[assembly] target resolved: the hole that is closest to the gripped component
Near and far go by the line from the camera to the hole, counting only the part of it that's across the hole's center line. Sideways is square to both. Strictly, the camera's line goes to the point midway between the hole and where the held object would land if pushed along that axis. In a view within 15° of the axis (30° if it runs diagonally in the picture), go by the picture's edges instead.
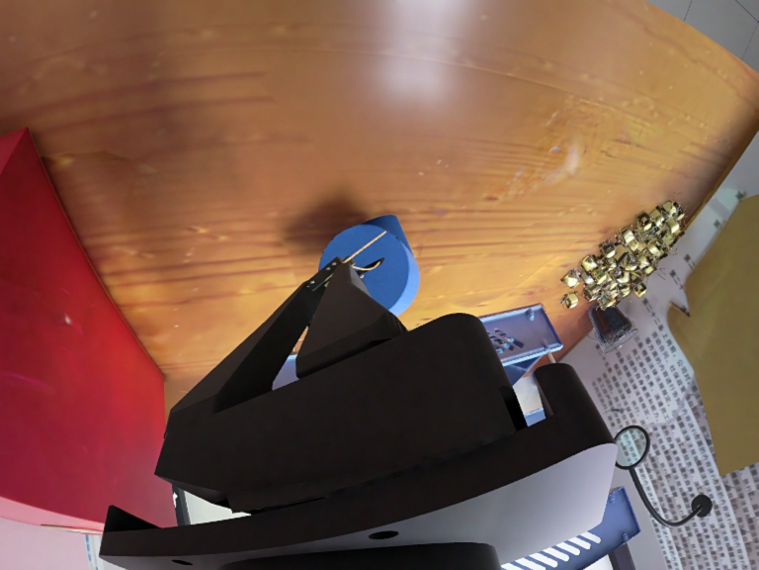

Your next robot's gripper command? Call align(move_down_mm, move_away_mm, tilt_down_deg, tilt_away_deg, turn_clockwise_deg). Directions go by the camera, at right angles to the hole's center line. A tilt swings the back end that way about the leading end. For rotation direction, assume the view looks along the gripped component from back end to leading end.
align(-2.8, 9.1, -8, 10, 11)
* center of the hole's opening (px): (361, 271)
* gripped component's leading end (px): (361, 276)
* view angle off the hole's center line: 20°
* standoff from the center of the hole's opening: 22.6 mm
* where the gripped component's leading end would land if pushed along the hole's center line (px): (374, 282)
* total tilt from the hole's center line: 13°
